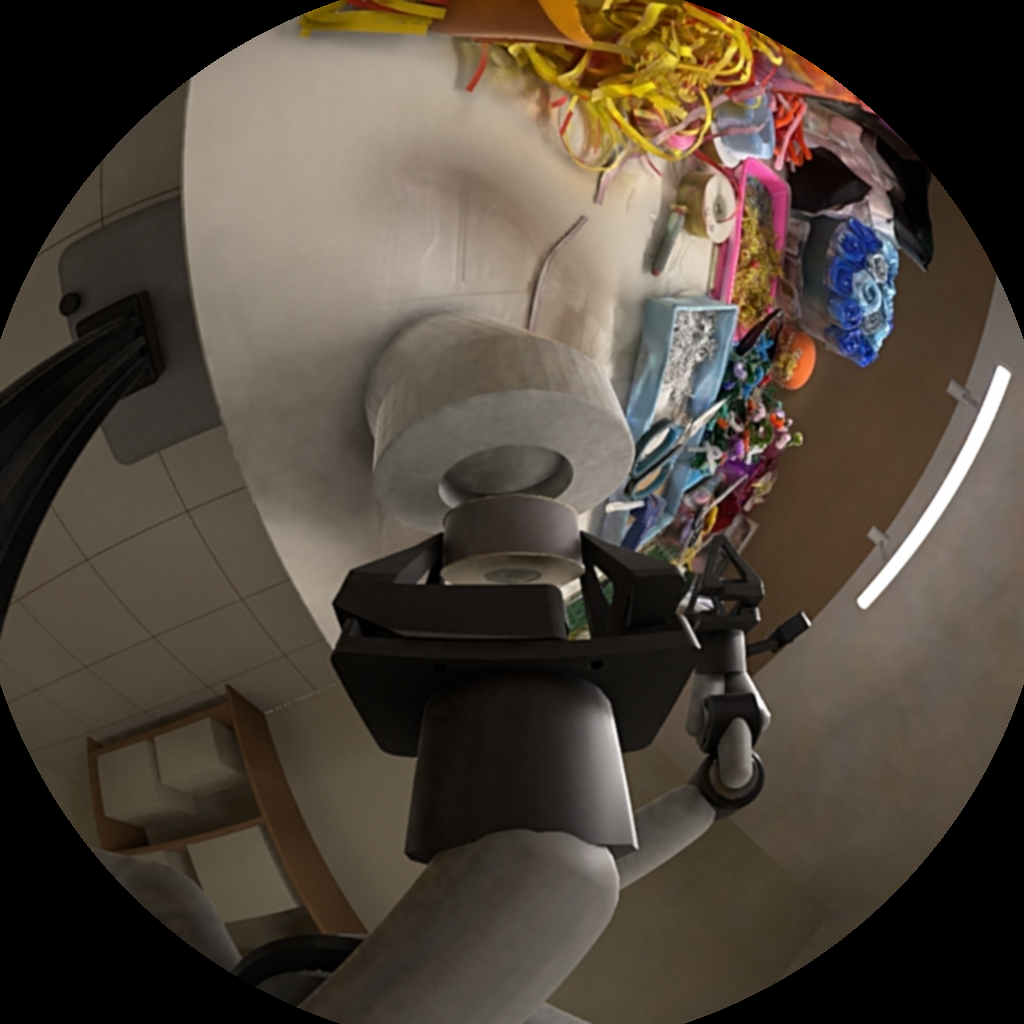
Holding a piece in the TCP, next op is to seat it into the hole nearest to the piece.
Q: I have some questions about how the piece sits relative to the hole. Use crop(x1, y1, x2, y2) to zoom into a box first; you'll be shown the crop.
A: crop(350, 410, 600, 660)
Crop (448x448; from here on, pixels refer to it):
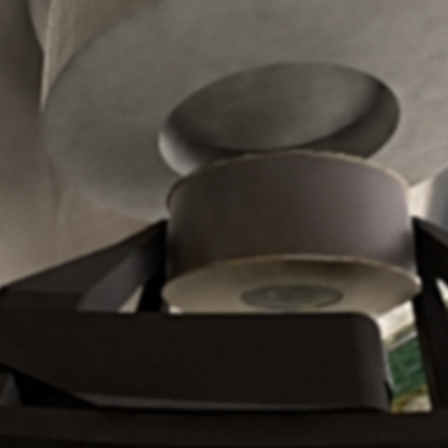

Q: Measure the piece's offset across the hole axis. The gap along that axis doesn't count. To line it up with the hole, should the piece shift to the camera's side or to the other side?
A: the camera's side

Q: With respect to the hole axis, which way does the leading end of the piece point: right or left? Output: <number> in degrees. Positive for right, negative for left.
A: +7

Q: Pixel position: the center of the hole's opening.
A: (281, 135)

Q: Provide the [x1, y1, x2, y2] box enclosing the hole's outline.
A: [159, 61, 400, 190]

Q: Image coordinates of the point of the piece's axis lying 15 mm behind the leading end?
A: (290, 257)

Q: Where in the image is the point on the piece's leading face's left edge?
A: (169, 211)

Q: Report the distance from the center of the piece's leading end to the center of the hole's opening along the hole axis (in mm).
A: 21 mm

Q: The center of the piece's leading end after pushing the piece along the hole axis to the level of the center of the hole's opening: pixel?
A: (279, 143)

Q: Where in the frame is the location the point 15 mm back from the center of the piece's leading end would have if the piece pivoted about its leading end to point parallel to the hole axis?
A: (296, 256)
